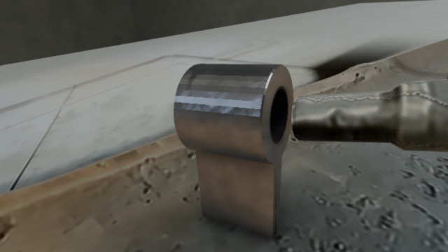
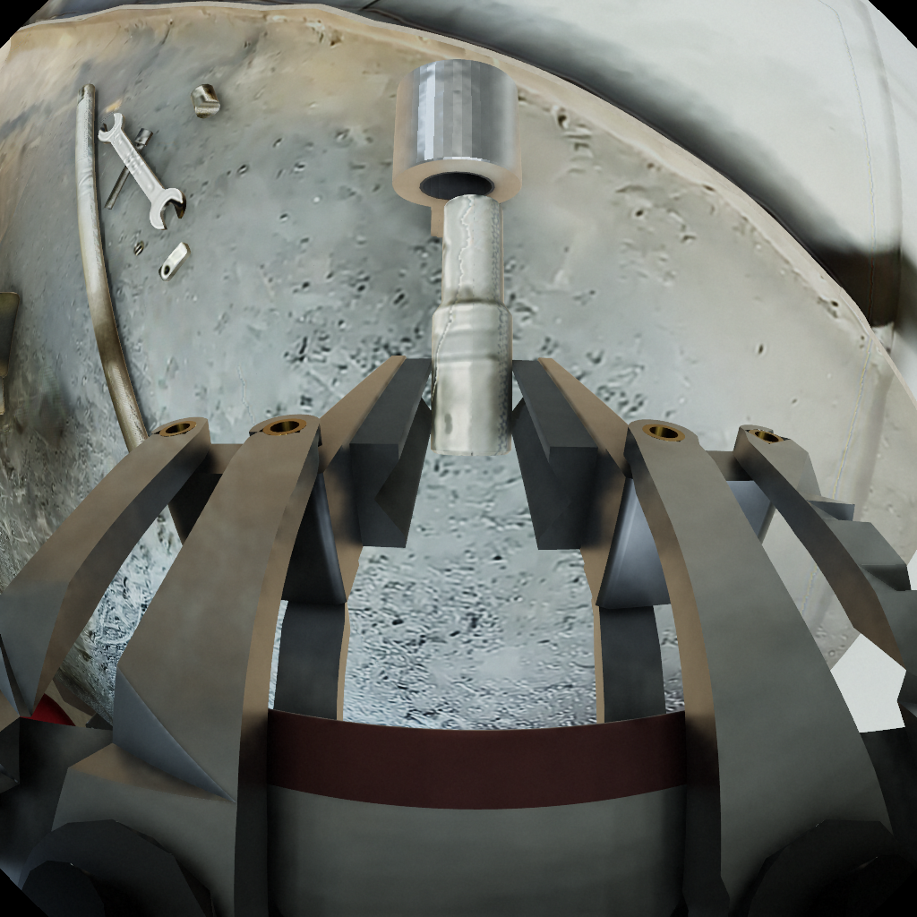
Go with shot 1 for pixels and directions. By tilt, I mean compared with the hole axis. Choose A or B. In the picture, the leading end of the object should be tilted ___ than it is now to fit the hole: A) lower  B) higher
B

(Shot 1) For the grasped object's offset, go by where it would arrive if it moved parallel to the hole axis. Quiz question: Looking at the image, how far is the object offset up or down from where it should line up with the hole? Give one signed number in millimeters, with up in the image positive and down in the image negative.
-0.7 mm

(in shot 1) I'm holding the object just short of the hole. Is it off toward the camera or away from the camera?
It's off away from the camera.

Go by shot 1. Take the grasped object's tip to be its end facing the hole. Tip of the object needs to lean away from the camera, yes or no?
No

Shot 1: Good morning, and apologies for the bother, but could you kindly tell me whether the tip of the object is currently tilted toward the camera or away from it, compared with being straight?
Away

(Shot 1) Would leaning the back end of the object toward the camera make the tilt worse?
Yes
